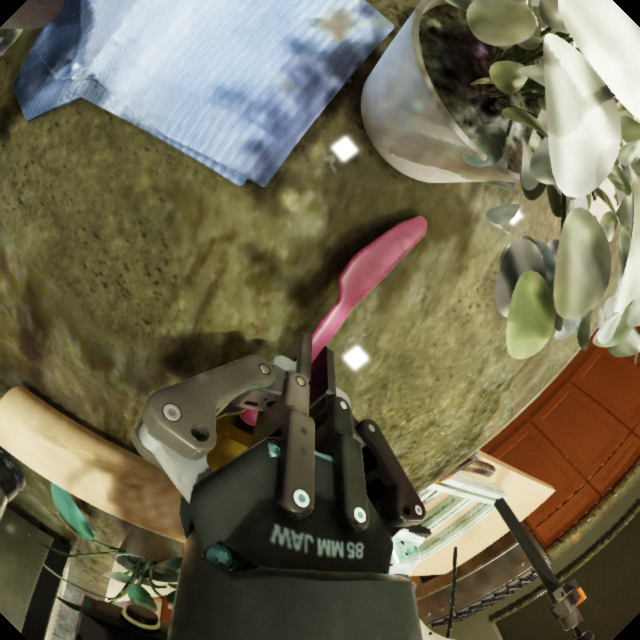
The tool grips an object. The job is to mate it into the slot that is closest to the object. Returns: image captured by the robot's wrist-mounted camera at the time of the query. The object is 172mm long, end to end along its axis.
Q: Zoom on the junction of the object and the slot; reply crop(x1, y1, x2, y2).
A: crop(180, 370, 280, 470)
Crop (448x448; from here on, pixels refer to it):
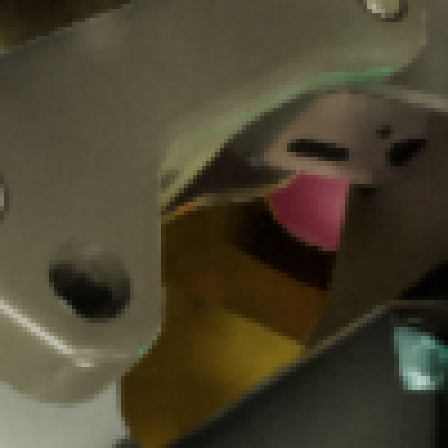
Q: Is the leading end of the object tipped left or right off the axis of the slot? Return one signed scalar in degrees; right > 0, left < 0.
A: -0.4
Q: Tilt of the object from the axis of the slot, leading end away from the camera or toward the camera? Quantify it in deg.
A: toward, 13.3 deg
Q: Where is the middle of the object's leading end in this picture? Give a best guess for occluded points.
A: (298, 238)
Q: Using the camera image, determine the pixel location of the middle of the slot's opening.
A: (288, 249)
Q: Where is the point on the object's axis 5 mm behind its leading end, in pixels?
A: (319, 213)
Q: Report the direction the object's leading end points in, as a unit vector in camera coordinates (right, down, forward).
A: [-0.63, 0.77, -0.02]
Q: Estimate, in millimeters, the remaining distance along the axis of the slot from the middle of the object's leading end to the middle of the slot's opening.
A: 2.3 mm
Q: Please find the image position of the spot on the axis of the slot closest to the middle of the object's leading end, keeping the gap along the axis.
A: (296, 239)
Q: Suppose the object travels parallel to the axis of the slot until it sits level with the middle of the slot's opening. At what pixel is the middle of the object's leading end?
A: (290, 248)
